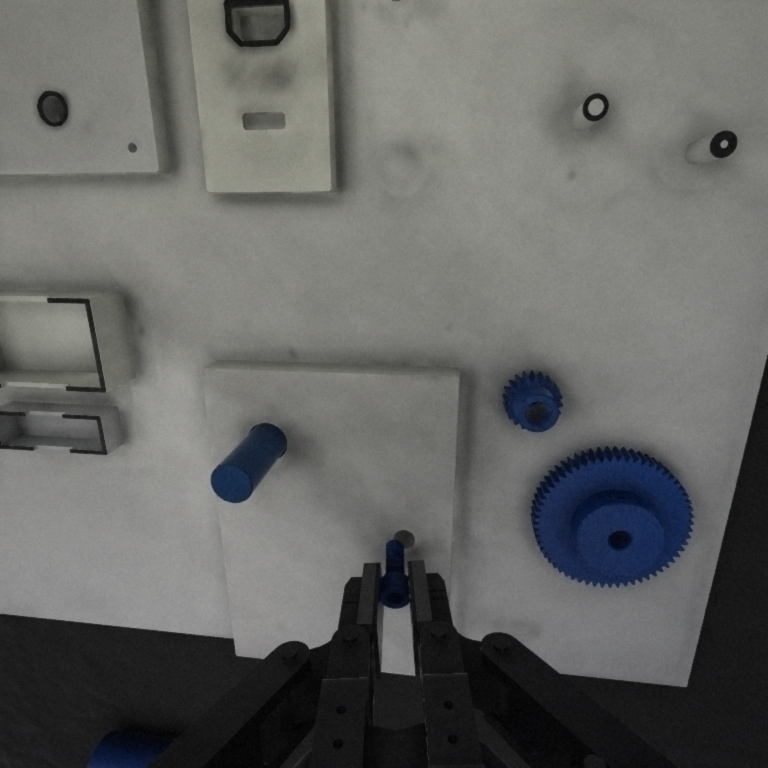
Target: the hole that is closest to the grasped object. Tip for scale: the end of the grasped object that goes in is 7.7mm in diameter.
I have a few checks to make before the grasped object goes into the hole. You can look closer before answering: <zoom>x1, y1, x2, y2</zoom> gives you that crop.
<zoom>350, 500, 460, 610</zoom>
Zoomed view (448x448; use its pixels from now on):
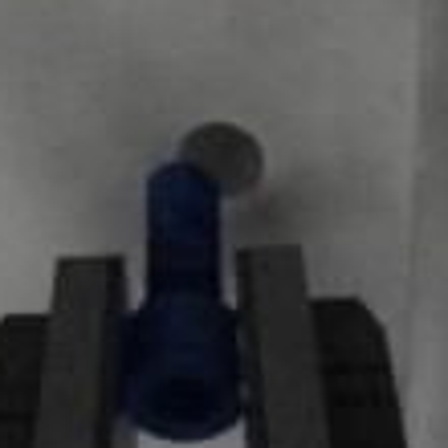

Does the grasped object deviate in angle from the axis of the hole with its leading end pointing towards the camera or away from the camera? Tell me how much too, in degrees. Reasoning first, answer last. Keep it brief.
If it were straight, the grasped object would be seen about 36° from end-on
It's seen about 46° from end-on
Its rear end leans 46 - 36 = 10° away from the camera, so its leading end points towards the camera
Answer: towards, 10°

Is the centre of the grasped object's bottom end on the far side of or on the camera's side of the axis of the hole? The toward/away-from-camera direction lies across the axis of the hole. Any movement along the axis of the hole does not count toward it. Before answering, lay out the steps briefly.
Leading end at [183, 186], hole at [220, 161]
Gap along the axis ≈ 1.3 mm
Pushed straight in, it lands at [184, 179]
Its miss has a component of 24.2 px away from the camera
Scale that way ≈ 8.03 px/mm
Offset = 24.2 / 8.03 = 3.0 mm
Answer: far side

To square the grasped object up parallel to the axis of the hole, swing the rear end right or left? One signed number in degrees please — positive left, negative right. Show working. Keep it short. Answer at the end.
Leading end at [183, 186]
20 mm back along its center line: [183, 344]
If it were straight, that would be at [160, 314]
The difference has a component of 28.2 px right
At about 10.44 px/mm, that's 28.2 / 10.44 = 2.7 mm
Its rear end leans asin(2.7 / 20) = 8° that way, so its leading end points left
Answer: 8

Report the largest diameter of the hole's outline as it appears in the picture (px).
86 px

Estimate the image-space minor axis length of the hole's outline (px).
72 px

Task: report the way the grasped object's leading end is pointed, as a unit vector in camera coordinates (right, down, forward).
[0.02, -0.47, 0.88]

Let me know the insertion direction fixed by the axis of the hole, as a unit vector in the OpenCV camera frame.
[0.13, -0.30, 0.94]
